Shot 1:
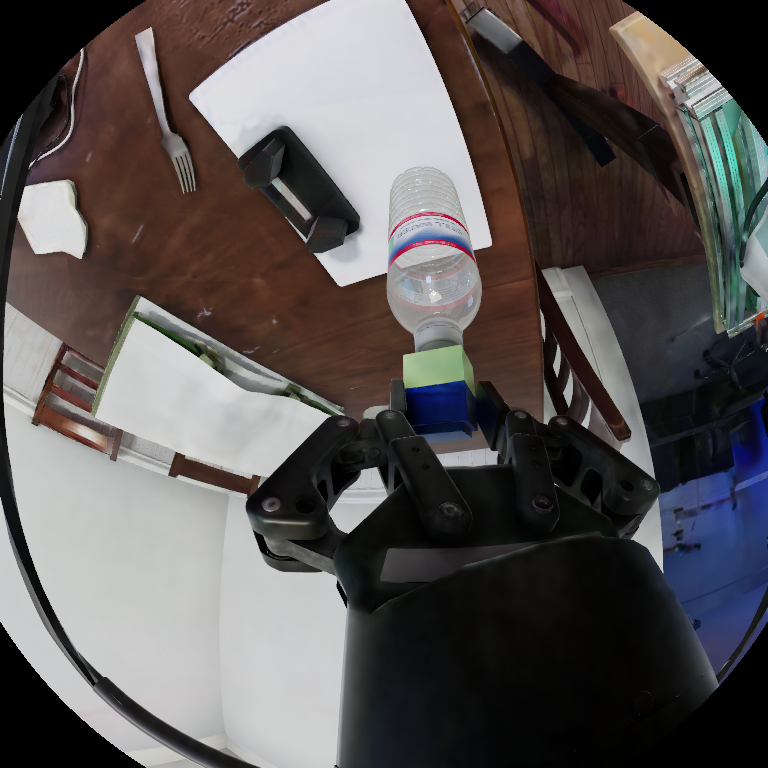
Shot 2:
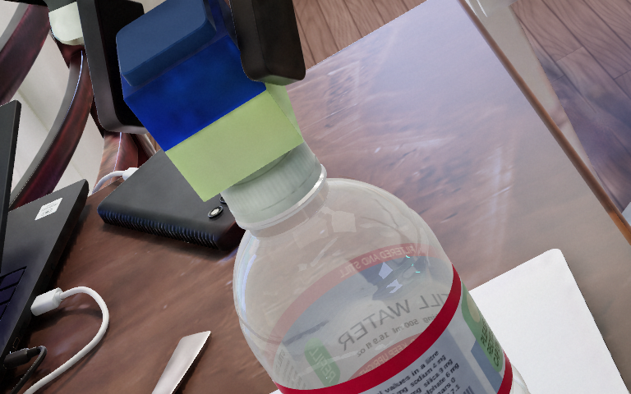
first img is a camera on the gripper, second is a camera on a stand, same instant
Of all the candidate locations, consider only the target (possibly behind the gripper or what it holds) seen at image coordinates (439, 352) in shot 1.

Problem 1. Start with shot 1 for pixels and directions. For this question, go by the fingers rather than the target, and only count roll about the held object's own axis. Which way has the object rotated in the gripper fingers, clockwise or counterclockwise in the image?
Counterclockwise
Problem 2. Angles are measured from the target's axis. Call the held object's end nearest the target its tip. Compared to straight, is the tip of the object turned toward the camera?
Yes
